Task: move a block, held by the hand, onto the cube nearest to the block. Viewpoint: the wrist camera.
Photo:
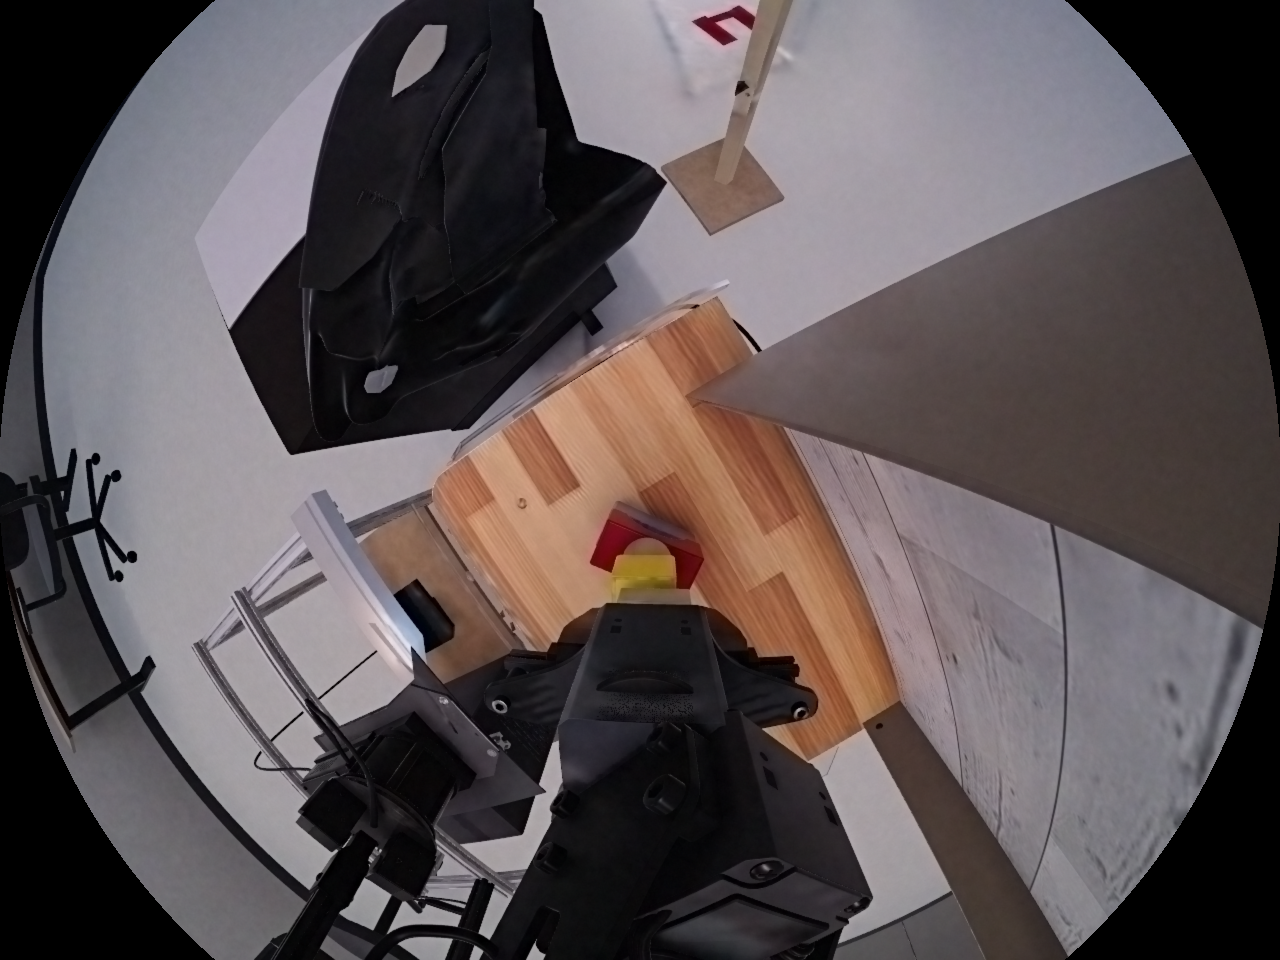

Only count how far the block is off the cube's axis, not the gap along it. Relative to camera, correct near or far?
Near
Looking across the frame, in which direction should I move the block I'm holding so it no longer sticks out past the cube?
To the left.
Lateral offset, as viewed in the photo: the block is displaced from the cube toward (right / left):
Right
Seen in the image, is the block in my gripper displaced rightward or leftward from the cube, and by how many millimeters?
Rightward, 5.2 mm
